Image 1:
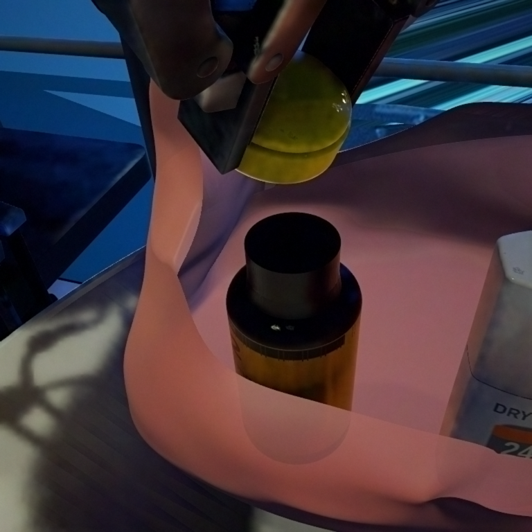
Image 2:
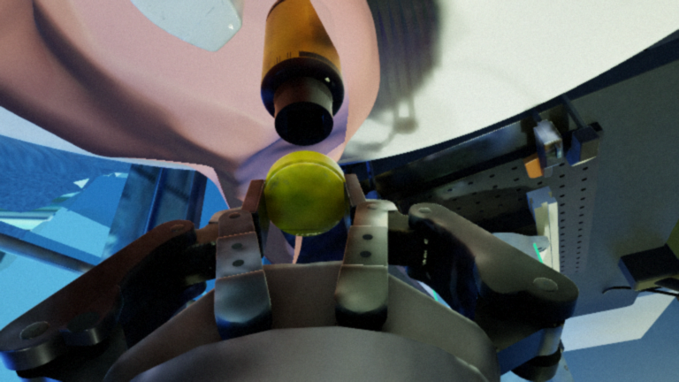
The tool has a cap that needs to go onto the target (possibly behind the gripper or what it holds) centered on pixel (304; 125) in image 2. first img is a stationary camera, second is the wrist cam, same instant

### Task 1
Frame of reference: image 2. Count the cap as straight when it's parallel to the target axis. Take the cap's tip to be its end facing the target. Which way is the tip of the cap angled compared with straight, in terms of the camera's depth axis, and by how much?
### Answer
Away from the camera, 23°
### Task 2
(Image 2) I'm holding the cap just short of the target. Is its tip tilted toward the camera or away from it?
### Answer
Away from the camera.
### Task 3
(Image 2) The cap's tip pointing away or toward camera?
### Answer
away
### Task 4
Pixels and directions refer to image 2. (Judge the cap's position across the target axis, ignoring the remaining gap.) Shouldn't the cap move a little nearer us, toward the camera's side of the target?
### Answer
Yes
